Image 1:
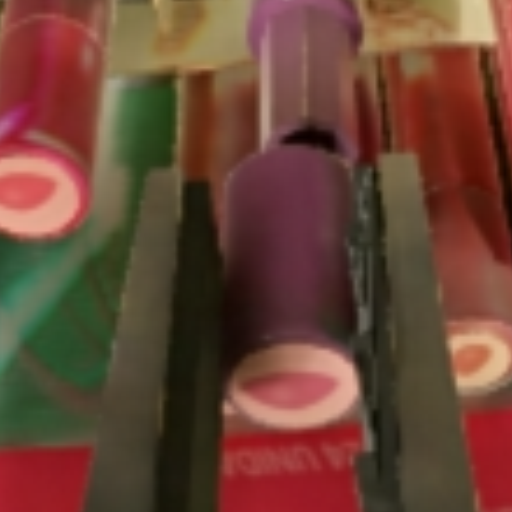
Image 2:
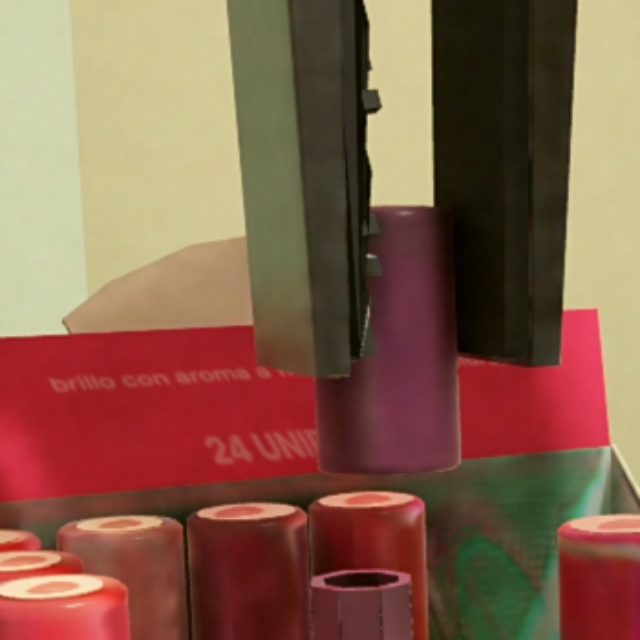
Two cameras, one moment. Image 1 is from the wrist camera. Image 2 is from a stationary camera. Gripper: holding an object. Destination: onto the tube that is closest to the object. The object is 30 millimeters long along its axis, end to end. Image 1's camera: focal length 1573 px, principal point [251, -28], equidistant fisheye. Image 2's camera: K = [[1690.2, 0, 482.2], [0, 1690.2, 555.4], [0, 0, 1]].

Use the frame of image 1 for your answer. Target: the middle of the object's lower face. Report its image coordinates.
[293, 194]

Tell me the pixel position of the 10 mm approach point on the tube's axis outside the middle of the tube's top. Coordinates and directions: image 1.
[311, 206]

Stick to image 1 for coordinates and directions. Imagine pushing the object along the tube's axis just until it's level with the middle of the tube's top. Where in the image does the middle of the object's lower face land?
[291, 122]

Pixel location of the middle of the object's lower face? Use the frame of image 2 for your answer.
[389, 468]

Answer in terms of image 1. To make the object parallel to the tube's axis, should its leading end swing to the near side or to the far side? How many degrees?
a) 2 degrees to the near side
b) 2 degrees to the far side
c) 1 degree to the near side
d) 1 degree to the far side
b

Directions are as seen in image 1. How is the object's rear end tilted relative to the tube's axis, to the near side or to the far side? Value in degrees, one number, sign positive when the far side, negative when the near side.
2

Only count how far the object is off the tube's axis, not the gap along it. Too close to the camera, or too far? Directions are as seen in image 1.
Too close.

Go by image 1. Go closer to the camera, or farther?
Farther.

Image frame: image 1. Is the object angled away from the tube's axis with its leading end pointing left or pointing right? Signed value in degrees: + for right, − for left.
1

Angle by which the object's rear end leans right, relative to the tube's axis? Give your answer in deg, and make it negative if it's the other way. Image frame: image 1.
-1

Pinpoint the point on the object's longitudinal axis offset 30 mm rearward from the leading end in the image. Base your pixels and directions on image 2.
[378, 211]

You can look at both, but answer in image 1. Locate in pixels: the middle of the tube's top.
[309, 156]

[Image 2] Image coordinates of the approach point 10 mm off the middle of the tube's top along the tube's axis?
[358, 499]

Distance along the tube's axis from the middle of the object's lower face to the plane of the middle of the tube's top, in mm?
14.2 mm

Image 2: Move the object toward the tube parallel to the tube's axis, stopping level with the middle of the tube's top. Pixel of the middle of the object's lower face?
[393, 586]

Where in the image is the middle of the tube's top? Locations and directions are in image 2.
[361, 579]

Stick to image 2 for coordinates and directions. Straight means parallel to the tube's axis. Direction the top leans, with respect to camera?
Away from the camera.

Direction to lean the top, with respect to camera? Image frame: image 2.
Toward the camera.
